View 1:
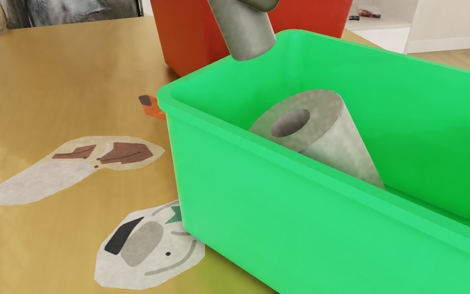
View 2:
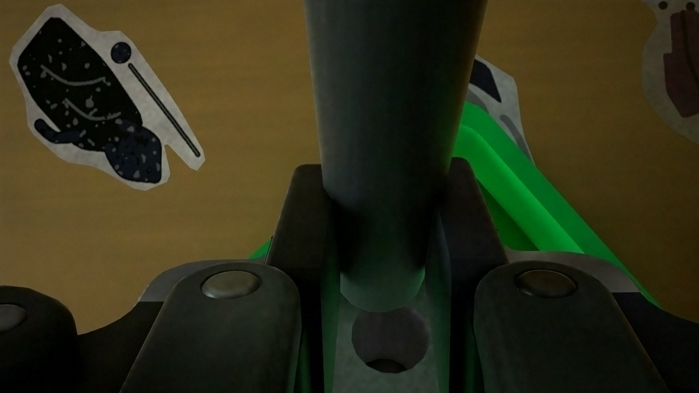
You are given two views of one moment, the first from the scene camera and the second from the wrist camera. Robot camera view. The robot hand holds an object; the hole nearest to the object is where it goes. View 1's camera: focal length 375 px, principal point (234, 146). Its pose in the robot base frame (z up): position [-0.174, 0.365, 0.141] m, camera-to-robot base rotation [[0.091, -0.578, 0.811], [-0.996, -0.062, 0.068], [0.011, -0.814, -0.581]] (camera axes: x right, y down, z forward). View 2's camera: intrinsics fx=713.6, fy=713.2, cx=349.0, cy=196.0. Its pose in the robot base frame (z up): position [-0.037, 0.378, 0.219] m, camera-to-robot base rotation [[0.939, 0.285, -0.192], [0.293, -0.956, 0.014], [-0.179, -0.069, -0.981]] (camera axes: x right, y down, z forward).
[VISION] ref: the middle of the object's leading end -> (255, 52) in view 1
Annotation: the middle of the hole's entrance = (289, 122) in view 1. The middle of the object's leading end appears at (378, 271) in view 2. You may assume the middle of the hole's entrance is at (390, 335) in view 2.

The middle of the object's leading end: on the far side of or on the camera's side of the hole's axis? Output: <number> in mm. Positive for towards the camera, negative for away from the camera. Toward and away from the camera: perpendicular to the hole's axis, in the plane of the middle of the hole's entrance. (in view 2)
2
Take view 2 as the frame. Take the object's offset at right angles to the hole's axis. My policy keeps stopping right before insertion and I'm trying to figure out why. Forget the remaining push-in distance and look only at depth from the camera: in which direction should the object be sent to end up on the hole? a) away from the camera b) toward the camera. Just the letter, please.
a
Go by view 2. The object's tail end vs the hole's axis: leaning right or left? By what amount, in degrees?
0 deg
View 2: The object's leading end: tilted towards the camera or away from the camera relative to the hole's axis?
Away
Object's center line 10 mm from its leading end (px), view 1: (244, 23)
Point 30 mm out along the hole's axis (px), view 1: (251, 57)
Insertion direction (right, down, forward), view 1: [0.51, 0.73, 0.46]
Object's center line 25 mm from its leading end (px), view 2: (381, 212)
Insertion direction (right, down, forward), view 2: [0.00, 0.56, 0.83]
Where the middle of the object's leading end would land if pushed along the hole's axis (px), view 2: (373, 342)
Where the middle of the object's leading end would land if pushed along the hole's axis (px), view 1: (296, 123)
